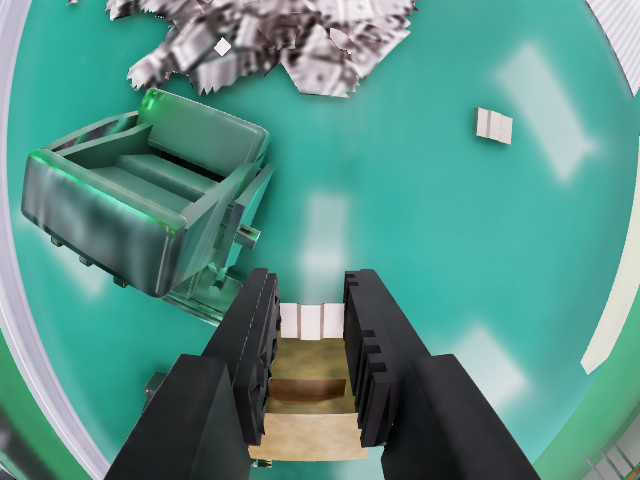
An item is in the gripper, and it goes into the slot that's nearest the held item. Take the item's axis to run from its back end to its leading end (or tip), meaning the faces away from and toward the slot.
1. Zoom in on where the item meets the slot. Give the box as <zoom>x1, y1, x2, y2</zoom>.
<zoom>170, 220, 380, 430</zoom>
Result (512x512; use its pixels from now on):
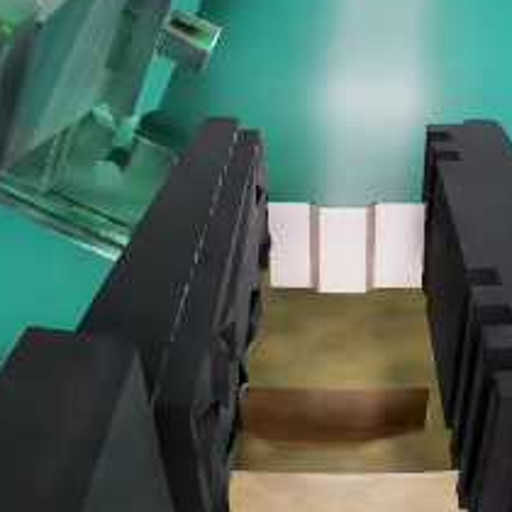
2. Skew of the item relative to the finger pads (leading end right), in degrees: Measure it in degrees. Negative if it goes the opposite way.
0
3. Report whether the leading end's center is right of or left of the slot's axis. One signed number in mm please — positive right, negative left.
2.6
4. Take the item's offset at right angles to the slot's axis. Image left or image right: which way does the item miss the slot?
Image right
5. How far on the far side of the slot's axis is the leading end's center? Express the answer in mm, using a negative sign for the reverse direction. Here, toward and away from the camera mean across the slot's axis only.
7.7
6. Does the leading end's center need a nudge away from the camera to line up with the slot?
No
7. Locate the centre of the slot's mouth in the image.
[324, 417]
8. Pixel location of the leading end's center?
[349, 284]
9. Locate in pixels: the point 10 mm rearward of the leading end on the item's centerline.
[350, 202]
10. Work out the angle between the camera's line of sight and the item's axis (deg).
54
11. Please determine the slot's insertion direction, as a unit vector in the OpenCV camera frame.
[-0.02, 0.96, 0.28]
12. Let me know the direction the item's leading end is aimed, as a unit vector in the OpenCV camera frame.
[-0.02, 0.96, 0.28]
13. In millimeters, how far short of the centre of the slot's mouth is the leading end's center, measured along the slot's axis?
12.2 mm
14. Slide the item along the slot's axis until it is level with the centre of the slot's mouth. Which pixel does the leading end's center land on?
[348, 369]
